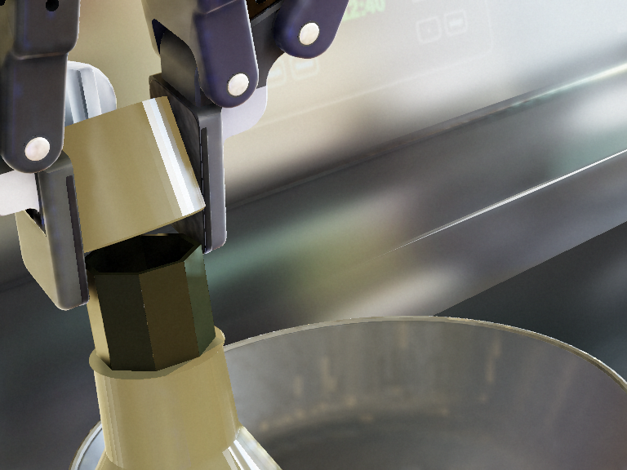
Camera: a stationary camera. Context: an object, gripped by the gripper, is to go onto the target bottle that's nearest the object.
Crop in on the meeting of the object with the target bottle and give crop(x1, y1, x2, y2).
crop(0, 70, 270, 340)
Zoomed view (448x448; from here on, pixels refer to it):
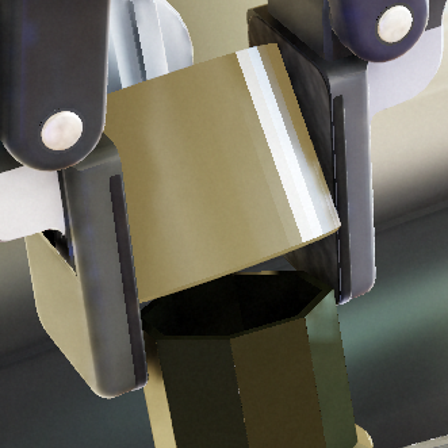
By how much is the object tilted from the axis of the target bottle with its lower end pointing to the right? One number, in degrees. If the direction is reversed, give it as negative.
10
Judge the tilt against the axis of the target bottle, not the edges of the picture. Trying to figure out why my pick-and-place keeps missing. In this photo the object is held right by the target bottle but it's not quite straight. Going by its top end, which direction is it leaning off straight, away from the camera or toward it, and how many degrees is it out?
Away from the camera, 15°
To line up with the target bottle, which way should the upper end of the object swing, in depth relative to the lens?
Toward the lens
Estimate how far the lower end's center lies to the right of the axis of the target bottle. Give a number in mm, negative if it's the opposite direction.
0
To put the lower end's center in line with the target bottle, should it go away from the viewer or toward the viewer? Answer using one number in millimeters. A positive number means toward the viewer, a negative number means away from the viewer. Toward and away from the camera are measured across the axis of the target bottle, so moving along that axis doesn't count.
1
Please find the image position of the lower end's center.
(226, 268)
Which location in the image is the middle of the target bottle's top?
(232, 303)
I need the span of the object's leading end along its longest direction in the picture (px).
247 px
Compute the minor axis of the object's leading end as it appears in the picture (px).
12 px
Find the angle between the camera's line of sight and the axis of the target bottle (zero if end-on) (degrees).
71°
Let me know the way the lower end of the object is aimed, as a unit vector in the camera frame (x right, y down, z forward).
[0.32, 0.94, 0.10]
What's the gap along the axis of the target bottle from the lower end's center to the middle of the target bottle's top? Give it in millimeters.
5 mm
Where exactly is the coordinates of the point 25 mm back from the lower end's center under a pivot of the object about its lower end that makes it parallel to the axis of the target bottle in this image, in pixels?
(193, 83)
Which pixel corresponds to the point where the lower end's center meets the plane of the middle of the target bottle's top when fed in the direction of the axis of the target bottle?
(232, 301)
